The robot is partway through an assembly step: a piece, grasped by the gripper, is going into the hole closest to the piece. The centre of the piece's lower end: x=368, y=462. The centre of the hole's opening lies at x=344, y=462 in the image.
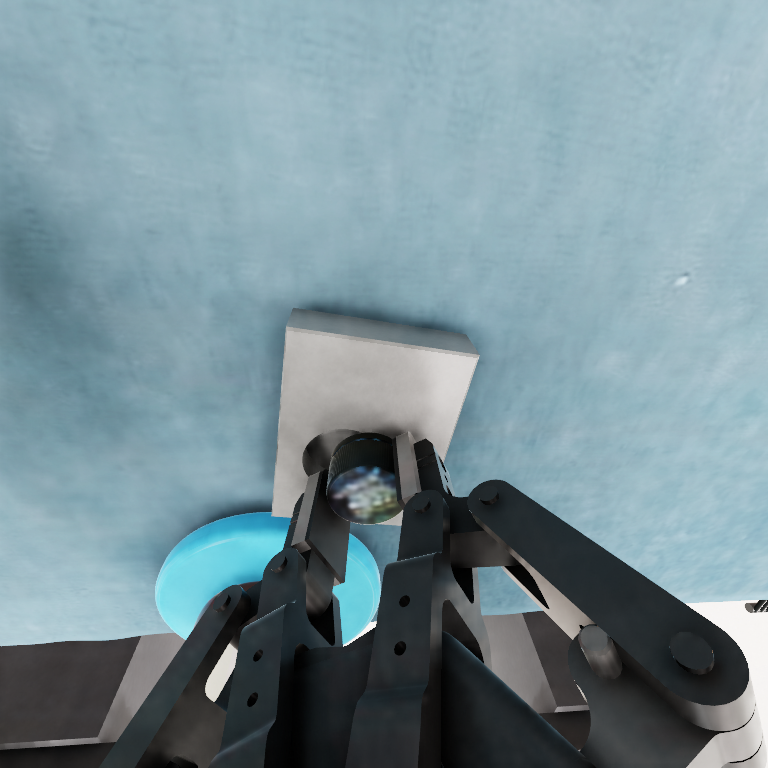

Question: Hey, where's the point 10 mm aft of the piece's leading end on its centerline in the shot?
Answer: x=369, y=480
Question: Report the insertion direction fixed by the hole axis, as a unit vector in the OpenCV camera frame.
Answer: [-0.07, -0.49, 0.87]
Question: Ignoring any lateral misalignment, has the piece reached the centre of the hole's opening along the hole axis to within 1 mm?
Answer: yes
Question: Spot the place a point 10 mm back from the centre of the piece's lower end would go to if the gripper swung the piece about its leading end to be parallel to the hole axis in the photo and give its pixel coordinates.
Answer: x=369, y=480
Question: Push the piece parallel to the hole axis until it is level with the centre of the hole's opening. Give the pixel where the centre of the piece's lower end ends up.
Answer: x=368, y=461
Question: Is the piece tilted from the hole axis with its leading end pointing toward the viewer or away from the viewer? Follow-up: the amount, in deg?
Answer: 0 deg
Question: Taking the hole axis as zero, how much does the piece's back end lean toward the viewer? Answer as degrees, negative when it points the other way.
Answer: 0
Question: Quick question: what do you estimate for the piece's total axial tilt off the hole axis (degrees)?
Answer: 1 deg
